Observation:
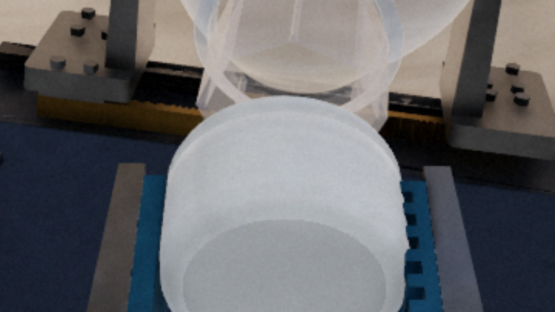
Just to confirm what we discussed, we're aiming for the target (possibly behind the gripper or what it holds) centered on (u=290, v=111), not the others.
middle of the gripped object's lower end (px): [283, 176]
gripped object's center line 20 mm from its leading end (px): [284, 281]
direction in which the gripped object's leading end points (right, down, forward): [0.02, -0.63, 0.77]
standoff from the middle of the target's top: 7.4 mm
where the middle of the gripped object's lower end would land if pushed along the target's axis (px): [288, 141]
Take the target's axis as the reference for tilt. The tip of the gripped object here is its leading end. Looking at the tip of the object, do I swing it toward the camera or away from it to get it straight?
Toward
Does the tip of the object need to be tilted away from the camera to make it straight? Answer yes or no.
no
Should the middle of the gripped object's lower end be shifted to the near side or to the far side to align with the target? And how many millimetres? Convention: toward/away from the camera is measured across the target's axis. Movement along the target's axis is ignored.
near side, 5.9 mm
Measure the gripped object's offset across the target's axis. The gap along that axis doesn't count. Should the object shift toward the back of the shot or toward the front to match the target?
Toward the front
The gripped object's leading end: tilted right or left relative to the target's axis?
left
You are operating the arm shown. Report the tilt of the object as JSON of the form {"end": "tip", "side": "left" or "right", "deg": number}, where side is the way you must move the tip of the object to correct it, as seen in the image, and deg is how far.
{"end": "tip", "side": "right", "deg": 5.3}
